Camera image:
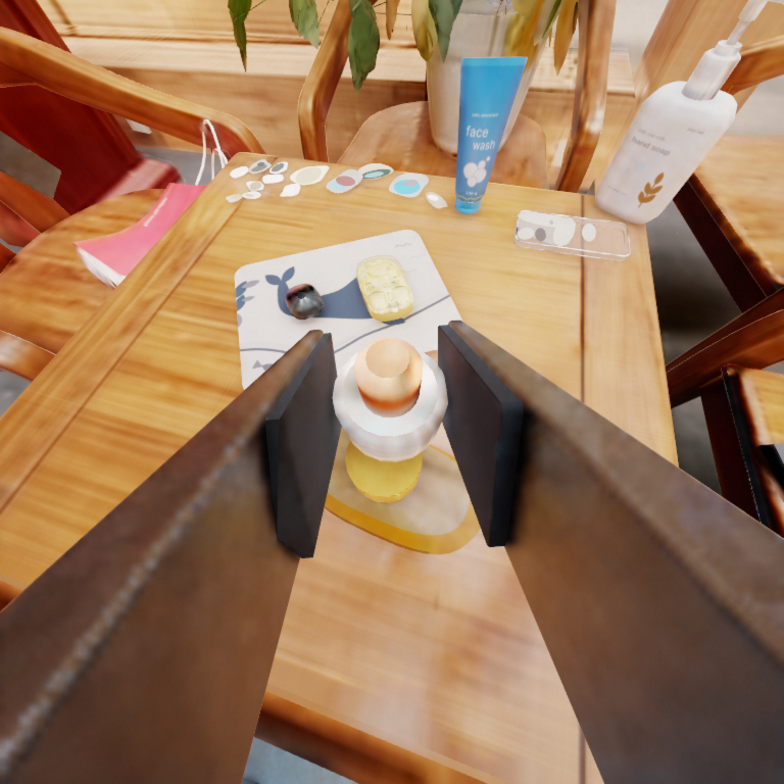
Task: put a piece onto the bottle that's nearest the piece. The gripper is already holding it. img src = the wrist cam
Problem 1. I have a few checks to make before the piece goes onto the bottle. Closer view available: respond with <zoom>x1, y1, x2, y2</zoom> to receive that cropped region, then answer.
<zoom>230, 280, 500, 550</zoom>
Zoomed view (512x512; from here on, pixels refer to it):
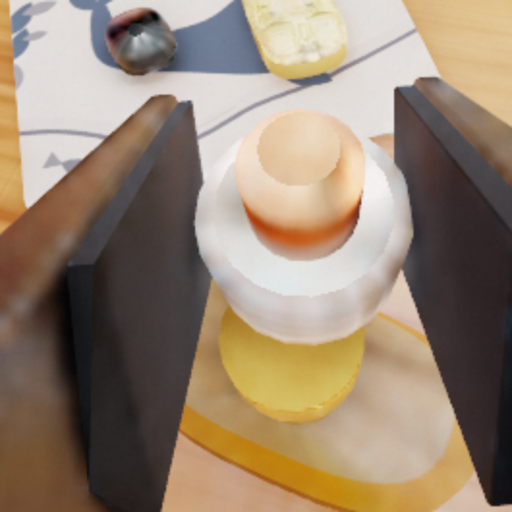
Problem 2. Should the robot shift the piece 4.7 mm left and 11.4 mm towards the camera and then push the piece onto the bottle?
No. Tilt the piece's top 4° away from the camera, pivoting on its leading end. Then make that move, and guide it straight on.
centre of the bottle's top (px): (291, 334)
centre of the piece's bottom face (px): (307, 252)
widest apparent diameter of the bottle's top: 148 px
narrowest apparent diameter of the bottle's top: 142 px
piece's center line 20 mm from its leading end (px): (303, 205)
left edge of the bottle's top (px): (218, 346)
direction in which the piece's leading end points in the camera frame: [0.02, 0.38, 0.92]
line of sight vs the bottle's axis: 15°
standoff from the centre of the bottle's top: 7.5 mm
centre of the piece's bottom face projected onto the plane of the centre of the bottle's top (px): (308, 268)
